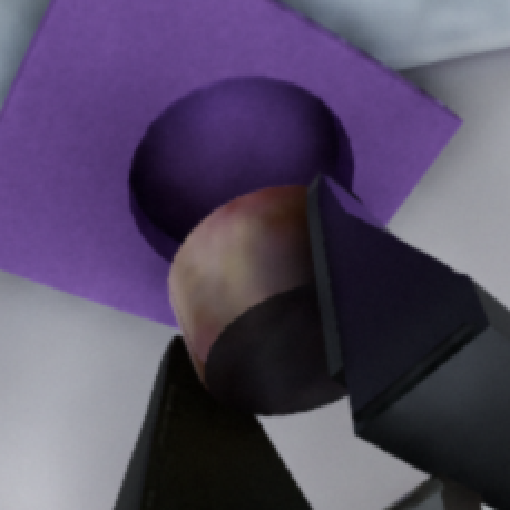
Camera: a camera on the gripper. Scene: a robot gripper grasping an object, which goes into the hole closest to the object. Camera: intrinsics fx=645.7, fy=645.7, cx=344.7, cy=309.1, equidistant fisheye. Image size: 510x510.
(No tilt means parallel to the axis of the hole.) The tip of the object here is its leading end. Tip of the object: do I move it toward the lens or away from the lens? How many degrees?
Away from the lens, 10°
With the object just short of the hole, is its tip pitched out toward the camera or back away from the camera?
Out toward the camera
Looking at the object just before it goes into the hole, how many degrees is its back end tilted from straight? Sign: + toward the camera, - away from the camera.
-10°
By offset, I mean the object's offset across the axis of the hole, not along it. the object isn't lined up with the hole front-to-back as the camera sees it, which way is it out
back, away from the camera
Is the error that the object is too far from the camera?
Yes
